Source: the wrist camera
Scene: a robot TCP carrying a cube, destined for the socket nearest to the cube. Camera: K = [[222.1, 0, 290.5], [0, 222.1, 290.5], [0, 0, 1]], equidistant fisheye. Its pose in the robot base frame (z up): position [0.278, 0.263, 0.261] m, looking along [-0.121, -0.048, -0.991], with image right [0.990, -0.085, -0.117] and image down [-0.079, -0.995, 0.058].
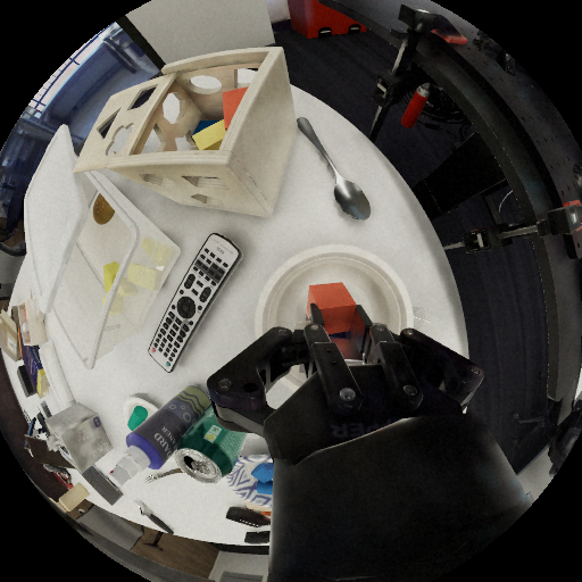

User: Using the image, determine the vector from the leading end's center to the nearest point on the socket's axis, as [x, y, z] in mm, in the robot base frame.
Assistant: [4.5, 0.3, -1.8]
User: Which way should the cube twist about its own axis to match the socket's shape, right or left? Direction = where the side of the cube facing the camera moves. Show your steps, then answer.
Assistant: Across its leading end, its midline runs from [310, 323] to [342, 319]
Matched to the socket, that would run from [309, 319] to [343, 323]
So it's rolled about 20° right
Answer: left
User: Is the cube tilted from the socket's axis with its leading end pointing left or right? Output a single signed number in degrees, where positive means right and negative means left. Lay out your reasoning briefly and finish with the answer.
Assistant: Leading end at [327, 321]
20 mm back along its center line: [330, 303]
If it were straight, that would be at [329, 302]
The difference has a component of 0.5 px right
At about 1.25 px/mm, that's 0.5 / 1.25 = 0.4 mm
Its rear end leans asin(0.4 / 20) = 1° that way, so its leading end points left
Answer: -1
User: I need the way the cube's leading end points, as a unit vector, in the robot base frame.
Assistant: [-0.16, -0.83, -0.54]
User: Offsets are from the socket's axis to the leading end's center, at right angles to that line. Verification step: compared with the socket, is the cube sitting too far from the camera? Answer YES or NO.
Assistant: NO
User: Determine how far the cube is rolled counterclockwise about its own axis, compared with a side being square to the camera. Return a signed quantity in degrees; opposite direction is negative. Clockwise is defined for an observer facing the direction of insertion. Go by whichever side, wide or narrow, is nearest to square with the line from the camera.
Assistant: 26
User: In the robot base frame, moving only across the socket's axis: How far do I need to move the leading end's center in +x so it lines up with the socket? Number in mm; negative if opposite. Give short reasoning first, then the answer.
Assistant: Move right ≈ 4.1 mm, along [0.97, -0.22, 0.08]
Move away from the camera ≈ 2.5 mm, along [0.18, 0.48, -0.86]
x: 4.1 × 0.97 + 2.5 × 0.18 = 4.4 mm
Answer: 4.4
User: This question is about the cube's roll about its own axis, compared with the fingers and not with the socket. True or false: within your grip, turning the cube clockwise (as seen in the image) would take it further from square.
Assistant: False
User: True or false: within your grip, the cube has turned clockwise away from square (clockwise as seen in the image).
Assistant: False
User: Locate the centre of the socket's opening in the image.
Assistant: [331, 324]
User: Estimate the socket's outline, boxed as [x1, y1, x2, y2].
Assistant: [312, 311, 349, 338]
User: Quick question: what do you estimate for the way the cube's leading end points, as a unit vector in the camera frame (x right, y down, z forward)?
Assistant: [-0.02, 0.81, 0.59]
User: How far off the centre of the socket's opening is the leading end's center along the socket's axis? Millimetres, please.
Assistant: 4.6 mm
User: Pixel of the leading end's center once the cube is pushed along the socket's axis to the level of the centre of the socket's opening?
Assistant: [326, 325]
